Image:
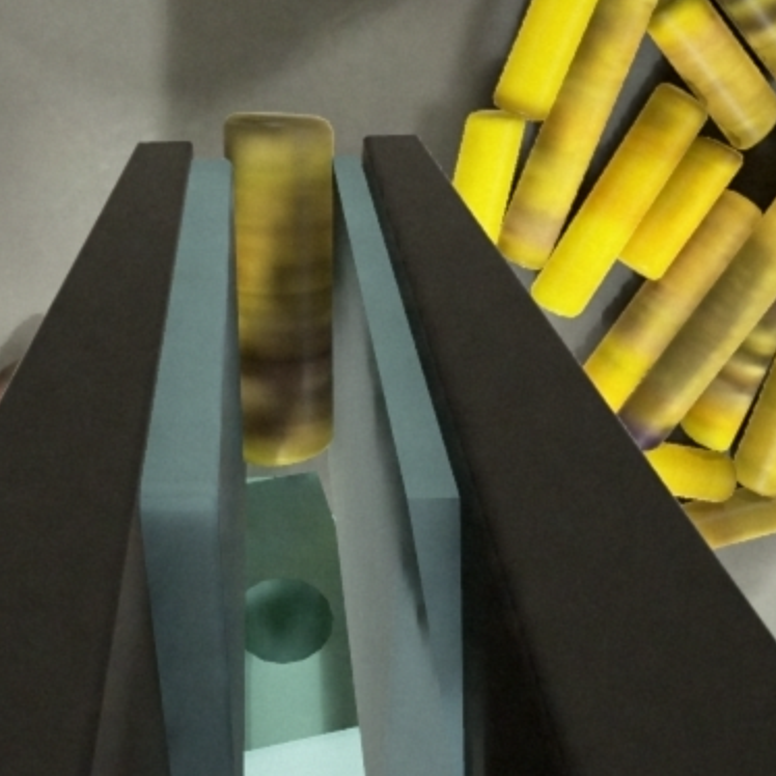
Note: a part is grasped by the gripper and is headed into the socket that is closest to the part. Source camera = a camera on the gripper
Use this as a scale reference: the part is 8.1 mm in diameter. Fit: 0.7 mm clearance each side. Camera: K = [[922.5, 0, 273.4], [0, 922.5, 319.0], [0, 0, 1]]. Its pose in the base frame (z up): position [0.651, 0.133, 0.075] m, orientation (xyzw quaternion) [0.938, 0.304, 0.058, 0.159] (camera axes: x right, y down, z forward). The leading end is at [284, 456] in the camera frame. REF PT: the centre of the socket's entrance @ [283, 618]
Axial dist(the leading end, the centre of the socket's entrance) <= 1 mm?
No
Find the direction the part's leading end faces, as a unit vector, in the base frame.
[0.60, -0.80, 0.06]
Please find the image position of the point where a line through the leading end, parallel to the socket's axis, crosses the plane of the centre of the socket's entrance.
[284, 620]
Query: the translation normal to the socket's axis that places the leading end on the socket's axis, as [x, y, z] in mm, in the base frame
[-0.2, 0.0, -0.2]
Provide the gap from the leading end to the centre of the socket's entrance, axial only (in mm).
23 mm
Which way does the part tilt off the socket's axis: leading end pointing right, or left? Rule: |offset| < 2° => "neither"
neither
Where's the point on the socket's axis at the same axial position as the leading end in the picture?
[282, 454]
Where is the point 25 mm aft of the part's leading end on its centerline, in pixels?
[280, 146]
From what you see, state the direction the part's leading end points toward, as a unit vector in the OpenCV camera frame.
[0.02, 0.96, 0.27]
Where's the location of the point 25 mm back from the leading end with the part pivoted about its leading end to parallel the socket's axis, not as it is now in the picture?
[284, 186]
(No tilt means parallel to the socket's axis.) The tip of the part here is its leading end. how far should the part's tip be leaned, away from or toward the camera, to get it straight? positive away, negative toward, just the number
+21°
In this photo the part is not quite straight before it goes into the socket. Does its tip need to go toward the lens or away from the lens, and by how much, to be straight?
Away from the lens, 21°
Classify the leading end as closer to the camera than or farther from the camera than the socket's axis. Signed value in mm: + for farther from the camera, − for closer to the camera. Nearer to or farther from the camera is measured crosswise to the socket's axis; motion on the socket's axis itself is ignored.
0
